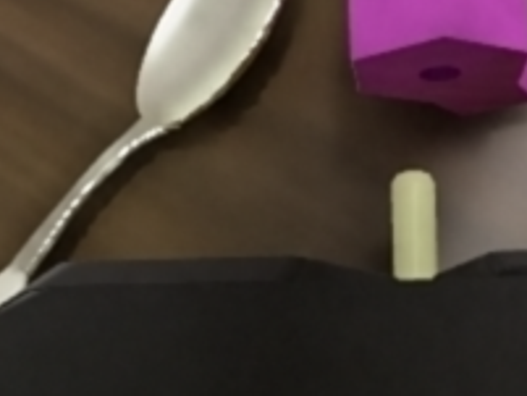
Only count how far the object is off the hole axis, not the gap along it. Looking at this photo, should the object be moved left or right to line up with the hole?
It should be moved right.
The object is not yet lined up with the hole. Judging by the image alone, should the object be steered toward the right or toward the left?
Toward the right
